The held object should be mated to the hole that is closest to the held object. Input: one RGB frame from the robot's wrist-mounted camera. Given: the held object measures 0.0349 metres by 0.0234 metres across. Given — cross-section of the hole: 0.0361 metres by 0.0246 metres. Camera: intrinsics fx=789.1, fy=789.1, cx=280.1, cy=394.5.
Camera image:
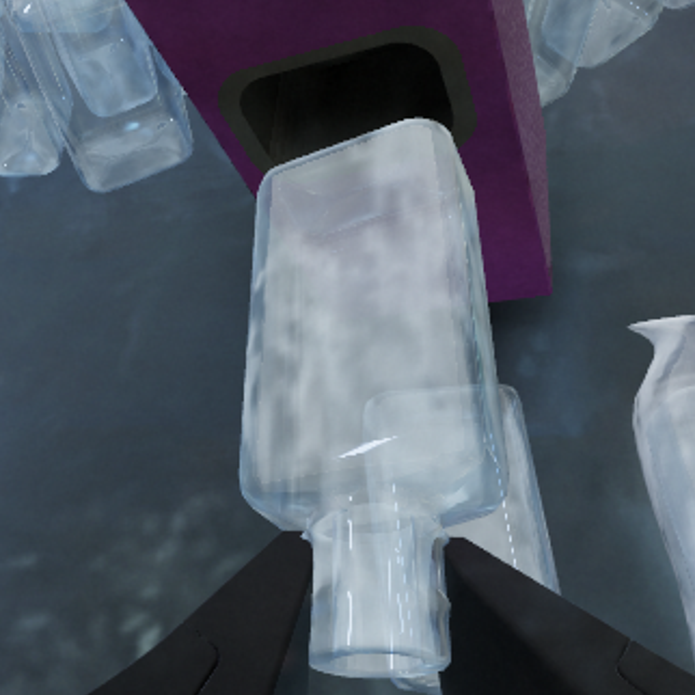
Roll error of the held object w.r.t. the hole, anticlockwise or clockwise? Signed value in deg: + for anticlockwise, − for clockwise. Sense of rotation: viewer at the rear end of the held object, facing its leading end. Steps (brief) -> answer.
Across its leading end, its midline runs from [277, 212] to [459, 151]
Matched to the hole, that would run from [274, 208] to [461, 156]
So it's rolled about 4° anticlockwise
=> 4
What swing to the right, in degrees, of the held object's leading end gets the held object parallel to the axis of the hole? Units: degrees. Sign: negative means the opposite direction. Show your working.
Leading end at [363, 183]
50 mm back along its center line: [370, 438]
If it were straight, that would be at [343, 449]
The difference has a component of 25.8 px to the right
At about 6.93 px/mm, that's 25.8 / 6.93 = 3.7 mm
Its rear end leans asin(3.7 / 50) = 4° that way, so its leading end points to the left
=> 4
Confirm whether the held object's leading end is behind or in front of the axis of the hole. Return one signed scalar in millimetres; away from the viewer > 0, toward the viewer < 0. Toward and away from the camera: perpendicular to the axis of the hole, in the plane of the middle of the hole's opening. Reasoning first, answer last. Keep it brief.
Leading end at [363, 183], hole at [346, 114]
Gap along the axis ≈ 13.5 mm
Pushed straight in, it lands at [368, 125]
Its miss has a component of 9.7 px away from the viewer
Scale that way ≈ 4.13 px/mm
Offset = 9.7 / 4.13 = 2.3 mm
=> 2.3
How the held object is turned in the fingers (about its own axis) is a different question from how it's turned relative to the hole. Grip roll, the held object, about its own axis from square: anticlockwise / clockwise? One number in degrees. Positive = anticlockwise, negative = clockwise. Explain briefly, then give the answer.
Across its leading end, its midline runs from [277, 212] to [459, 151]
Square in the fingers, that would run from [266, 180] to [461, 186]
So it's rolled about 27° anticlockwise
=> 27
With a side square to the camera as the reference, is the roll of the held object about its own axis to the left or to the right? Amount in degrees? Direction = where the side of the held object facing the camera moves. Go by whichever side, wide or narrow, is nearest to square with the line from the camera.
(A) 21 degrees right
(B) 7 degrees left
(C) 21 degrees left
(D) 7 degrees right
C
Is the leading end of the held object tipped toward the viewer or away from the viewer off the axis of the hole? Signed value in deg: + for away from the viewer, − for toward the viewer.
5
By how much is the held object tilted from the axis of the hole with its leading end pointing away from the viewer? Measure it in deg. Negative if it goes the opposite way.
5
